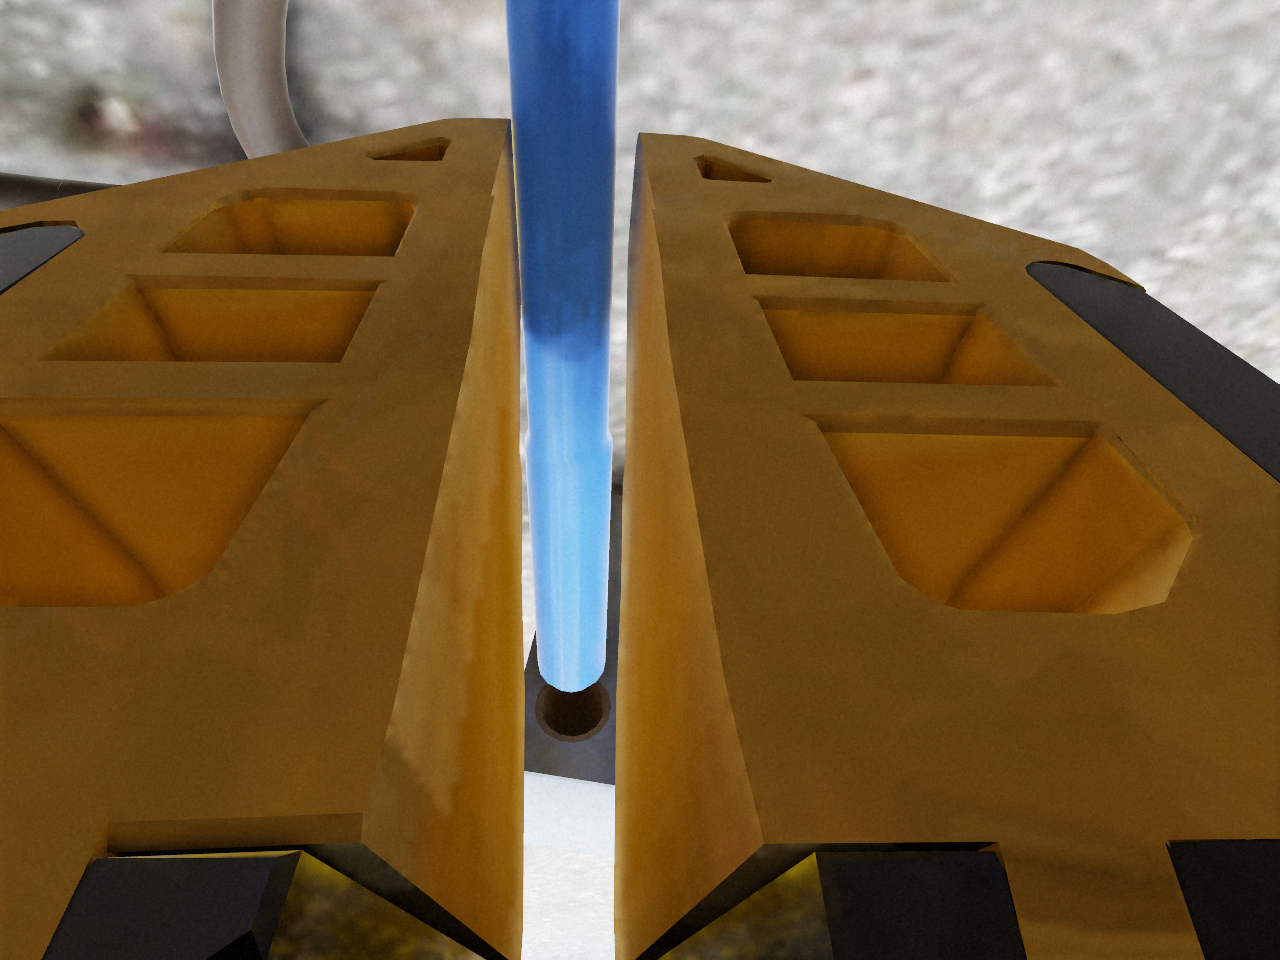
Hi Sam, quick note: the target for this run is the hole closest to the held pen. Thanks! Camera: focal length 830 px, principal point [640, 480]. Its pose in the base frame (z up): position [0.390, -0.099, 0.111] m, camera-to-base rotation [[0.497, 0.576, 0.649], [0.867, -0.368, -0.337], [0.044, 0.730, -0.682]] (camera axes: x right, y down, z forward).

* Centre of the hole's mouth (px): [572, 706]
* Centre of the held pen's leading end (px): [571, 670]
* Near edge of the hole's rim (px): [573, 736]
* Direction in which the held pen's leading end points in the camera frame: [-0.05, 0.73, 0.68]
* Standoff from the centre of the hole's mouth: 17.9 mm
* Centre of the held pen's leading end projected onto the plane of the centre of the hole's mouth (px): [573, 730]
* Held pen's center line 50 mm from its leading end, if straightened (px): [562, 397]
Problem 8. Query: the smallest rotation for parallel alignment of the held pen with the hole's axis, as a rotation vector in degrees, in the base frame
[2, 3, 0]
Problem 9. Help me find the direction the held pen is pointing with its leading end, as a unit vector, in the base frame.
[0.84, -0.54, 0.07]
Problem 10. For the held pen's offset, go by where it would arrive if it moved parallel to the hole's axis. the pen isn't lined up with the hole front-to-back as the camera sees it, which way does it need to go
back, away from the camera
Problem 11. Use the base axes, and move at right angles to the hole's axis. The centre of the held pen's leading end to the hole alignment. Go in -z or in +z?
-z
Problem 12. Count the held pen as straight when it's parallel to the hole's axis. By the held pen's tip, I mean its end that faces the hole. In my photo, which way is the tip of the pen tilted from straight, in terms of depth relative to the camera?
Toward the camera
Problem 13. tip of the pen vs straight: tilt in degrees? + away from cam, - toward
-4°
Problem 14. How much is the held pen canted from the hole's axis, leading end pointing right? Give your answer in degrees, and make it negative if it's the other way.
-1
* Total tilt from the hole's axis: 4°
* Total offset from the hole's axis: 4.0 mm
